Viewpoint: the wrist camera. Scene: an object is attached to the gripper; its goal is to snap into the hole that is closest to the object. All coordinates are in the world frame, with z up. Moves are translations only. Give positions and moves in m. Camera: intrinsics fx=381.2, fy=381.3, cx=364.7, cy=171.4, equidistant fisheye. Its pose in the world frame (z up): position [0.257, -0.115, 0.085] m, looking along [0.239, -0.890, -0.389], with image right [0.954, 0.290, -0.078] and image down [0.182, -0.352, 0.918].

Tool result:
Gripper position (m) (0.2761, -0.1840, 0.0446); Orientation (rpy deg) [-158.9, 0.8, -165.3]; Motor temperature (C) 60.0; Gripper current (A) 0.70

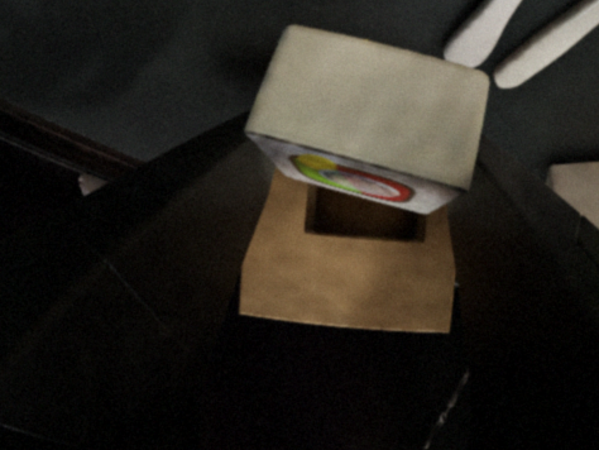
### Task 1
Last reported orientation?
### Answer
[-158.9, 0.8, -165.3]

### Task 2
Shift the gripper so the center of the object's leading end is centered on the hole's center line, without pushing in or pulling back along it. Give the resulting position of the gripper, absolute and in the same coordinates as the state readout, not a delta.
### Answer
(0.2779, -0.1865, 0.0549)
